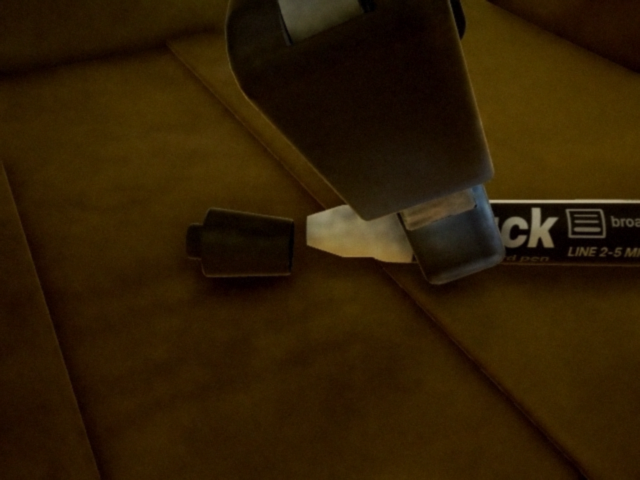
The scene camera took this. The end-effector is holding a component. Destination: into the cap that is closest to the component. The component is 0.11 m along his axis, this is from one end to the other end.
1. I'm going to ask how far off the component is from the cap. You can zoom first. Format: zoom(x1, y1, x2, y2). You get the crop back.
zoom(240, 130, 420, 310)
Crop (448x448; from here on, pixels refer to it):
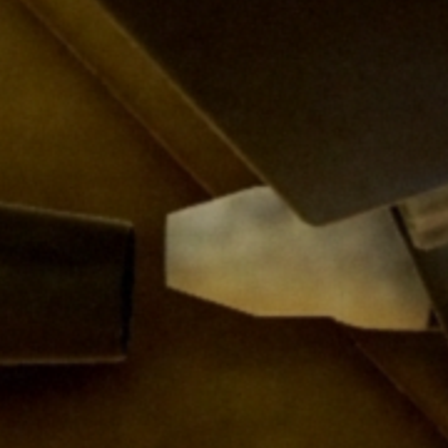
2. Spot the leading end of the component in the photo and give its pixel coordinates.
(167, 250)
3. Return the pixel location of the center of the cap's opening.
(125, 291)
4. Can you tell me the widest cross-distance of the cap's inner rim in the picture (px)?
133
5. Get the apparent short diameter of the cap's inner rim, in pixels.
11
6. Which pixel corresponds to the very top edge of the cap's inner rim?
(129, 224)
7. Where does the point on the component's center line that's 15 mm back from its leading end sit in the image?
(301, 251)
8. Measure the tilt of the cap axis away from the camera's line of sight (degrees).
85.4
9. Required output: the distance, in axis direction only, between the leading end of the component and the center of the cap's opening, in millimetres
4
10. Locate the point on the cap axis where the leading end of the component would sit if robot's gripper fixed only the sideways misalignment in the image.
(163, 293)
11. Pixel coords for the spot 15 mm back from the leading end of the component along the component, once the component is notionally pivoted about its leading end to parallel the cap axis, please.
(301, 258)
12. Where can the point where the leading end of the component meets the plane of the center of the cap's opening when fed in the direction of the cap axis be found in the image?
(130, 248)
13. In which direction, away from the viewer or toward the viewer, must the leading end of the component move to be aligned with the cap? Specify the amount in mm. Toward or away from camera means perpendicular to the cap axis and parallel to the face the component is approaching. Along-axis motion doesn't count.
Hard to tell from this view: probably between 15 mm toward and 1 mm toward. I'd look again from closer, or from another side.
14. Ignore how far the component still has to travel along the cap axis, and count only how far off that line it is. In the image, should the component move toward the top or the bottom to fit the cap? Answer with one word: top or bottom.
bottom
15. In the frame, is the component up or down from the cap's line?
It's up from the line in the frame.
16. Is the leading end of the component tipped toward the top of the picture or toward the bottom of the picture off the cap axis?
Down
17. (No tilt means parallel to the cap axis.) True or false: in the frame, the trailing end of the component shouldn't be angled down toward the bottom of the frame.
False
